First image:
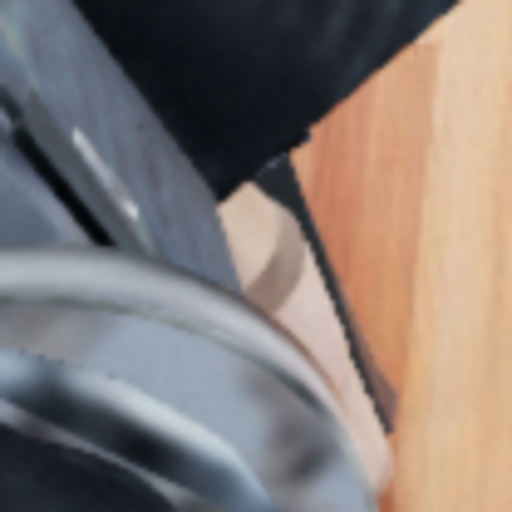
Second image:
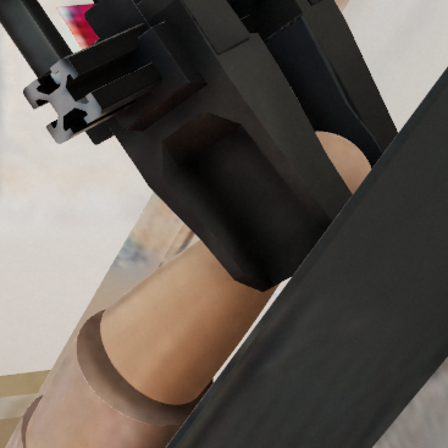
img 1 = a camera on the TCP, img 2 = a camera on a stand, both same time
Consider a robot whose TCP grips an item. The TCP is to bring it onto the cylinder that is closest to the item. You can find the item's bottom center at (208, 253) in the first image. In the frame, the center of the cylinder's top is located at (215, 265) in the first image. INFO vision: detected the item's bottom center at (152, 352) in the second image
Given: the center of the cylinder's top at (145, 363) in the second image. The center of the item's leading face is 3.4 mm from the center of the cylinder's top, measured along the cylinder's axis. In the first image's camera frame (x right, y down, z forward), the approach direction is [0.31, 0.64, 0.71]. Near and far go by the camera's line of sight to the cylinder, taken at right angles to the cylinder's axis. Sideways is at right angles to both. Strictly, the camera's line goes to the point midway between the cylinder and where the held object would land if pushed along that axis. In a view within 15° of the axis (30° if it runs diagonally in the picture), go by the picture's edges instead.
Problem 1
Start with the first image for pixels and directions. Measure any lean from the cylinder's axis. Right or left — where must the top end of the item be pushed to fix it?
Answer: It must be pushed to the right.
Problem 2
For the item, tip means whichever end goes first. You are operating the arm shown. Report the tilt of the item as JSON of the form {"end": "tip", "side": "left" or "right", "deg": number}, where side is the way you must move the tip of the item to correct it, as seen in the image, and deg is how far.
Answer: {"end": "tip", "side": "left", "deg": 8.5}
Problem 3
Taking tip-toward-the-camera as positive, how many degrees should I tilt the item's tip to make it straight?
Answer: -9.8 degrees
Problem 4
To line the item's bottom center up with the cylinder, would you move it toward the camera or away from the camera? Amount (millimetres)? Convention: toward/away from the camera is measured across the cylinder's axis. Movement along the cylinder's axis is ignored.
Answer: 0.2 mm away
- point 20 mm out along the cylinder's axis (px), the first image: (174, 184)
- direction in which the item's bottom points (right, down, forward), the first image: [0.49, 0.66, 0.57]
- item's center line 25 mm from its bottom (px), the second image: (229, 275)
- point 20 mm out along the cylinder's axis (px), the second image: (185, 299)
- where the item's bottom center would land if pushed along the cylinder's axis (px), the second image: (145, 363)
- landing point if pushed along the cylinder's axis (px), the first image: (214, 266)
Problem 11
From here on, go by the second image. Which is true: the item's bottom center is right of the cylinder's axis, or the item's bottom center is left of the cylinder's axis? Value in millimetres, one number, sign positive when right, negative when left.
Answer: -0.1
